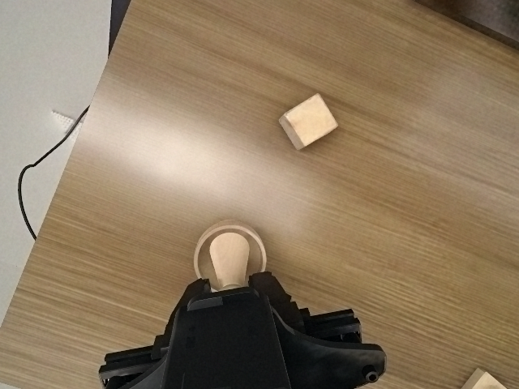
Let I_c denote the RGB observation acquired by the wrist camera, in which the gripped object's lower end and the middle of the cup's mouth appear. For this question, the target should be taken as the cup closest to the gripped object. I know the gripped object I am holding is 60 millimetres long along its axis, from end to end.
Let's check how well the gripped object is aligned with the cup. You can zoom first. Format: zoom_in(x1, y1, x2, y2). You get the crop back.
zoom_in(140, 160, 300, 320)
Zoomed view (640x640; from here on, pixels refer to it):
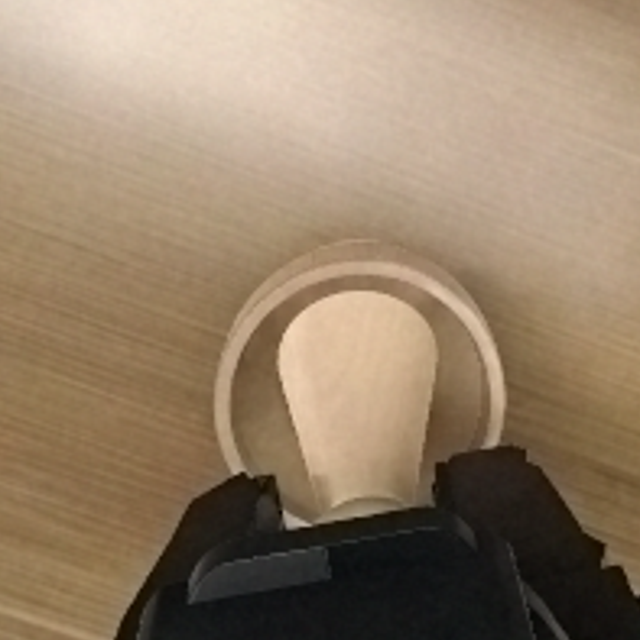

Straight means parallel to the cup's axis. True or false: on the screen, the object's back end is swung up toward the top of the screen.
False

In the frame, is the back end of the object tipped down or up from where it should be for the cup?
down

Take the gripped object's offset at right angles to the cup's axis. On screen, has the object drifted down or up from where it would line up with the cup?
Up

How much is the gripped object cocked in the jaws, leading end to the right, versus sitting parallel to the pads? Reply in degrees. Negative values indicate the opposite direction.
1

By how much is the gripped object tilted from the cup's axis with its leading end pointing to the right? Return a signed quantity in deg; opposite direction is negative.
-1

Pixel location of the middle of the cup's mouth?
[361, 403]

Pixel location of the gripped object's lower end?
[358, 357]

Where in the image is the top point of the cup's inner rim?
[360, 274]

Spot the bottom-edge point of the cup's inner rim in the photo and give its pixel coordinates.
[361, 531]

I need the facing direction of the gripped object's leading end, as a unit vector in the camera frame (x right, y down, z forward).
[-0.11, -0.41, 0.90]

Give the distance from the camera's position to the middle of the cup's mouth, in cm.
22.4 cm

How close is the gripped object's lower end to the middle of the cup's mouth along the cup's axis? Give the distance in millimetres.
Can't tell exactly when looking along the axis: probably 0 to 23 mm. A look from the side would settle it.

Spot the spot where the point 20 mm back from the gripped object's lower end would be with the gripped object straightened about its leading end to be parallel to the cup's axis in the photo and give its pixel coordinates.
[359, 384]

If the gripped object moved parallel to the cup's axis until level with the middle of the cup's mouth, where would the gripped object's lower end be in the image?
[357, 349]

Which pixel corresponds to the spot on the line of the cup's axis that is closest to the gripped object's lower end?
[361, 413]
